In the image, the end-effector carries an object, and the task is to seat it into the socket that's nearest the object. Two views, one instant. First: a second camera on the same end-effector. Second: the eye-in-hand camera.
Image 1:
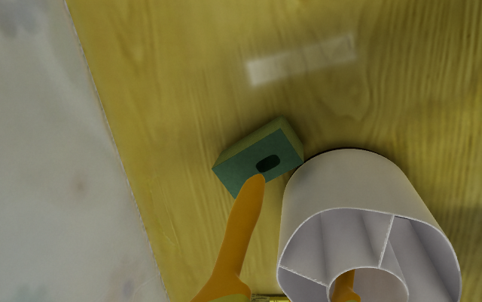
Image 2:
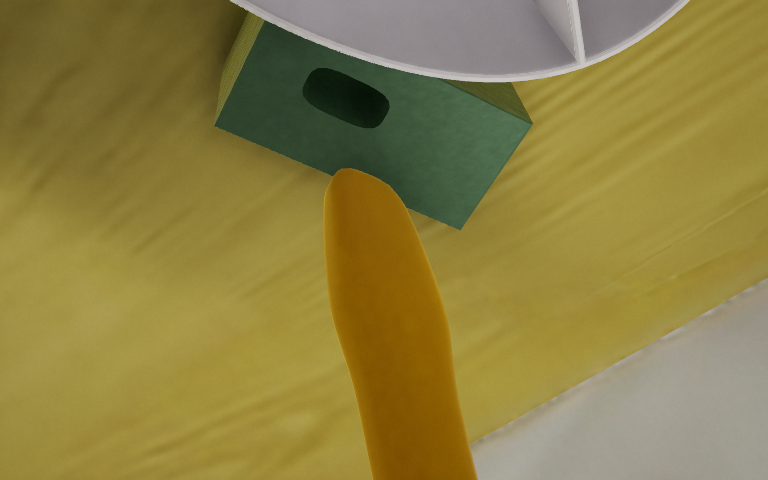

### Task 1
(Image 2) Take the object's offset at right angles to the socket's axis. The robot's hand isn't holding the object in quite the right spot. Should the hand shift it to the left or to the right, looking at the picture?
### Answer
It should shift it to the left.
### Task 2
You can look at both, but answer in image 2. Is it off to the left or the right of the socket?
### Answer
right
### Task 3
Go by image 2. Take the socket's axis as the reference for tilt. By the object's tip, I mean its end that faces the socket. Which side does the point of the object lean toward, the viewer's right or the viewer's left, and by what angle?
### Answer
The viewer's left, 2°
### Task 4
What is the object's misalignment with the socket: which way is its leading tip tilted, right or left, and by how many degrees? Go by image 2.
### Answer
Left, 2 degrees
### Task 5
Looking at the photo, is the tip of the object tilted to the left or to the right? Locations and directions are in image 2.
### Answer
To the left.
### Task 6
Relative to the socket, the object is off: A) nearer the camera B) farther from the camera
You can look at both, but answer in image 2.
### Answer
B
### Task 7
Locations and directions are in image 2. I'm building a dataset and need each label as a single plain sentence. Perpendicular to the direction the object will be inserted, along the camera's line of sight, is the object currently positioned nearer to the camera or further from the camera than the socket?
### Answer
It is positioned further from the camera.
